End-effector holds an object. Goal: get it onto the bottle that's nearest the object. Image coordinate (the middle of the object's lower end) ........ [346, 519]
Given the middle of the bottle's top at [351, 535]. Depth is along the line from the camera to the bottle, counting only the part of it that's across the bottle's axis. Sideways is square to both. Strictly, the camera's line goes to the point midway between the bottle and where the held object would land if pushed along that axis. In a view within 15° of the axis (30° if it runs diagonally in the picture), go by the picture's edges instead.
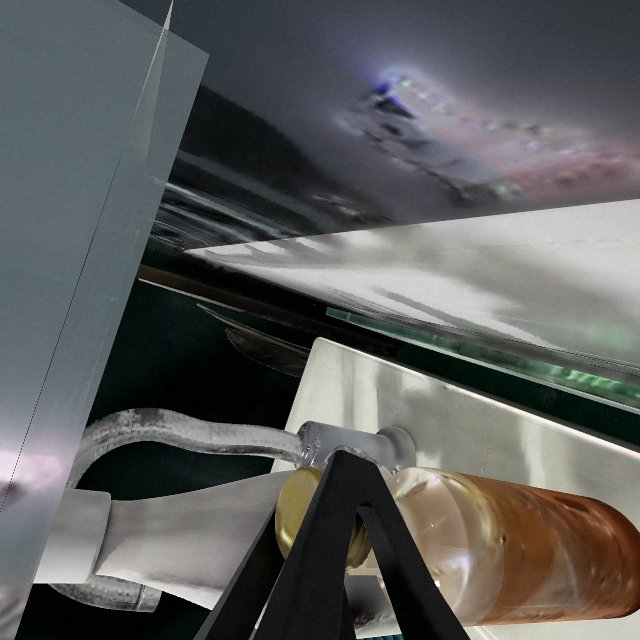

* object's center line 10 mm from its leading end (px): [319, 517]
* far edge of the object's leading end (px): [320, 518]
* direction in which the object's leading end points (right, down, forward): [0.81, 0.31, 0.50]
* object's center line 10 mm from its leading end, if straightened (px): [317, 516]
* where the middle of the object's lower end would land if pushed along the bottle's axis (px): [361, 520]
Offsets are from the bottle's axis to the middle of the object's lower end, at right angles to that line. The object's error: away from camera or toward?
Toward the camera.
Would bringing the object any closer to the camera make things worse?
Yes
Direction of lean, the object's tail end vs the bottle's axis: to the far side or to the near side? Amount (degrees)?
4° to the near side
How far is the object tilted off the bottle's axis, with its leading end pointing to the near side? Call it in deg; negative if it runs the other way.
-4
